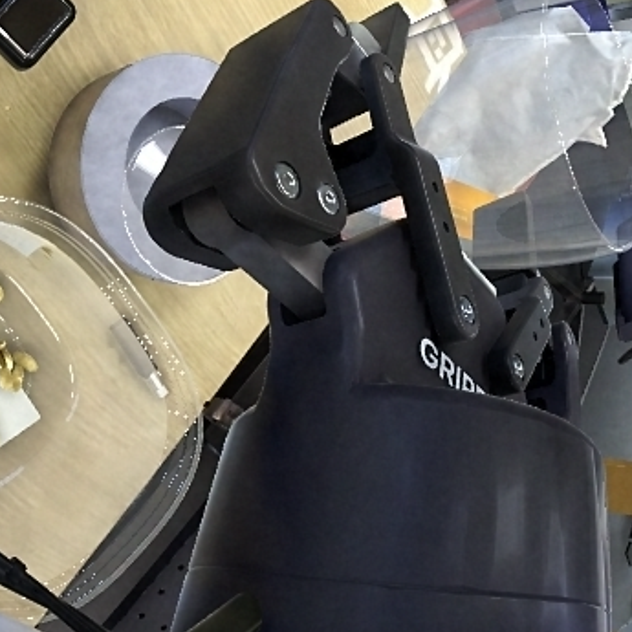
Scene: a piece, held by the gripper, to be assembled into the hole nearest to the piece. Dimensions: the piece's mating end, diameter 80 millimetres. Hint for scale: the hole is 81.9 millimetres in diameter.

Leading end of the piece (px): [192, 205]
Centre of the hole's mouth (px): [188, 167]
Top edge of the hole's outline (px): [187, 97]
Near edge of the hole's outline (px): [125, 167]
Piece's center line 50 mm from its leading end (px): [253, 193]
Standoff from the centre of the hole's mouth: 45.3 mm
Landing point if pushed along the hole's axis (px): [150, 204]
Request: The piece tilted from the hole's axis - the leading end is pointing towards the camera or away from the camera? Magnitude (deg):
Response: Towards, 1°
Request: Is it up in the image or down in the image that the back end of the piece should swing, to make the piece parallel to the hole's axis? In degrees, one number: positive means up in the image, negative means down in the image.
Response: -7
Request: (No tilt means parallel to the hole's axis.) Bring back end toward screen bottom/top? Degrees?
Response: Toward screen bottom, 7°
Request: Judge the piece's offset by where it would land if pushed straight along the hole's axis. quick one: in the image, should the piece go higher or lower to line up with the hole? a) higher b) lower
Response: a
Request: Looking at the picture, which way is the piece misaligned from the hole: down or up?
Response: Down
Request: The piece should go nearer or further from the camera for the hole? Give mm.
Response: Further, 26.1 mm.
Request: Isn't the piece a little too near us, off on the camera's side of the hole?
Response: Yes
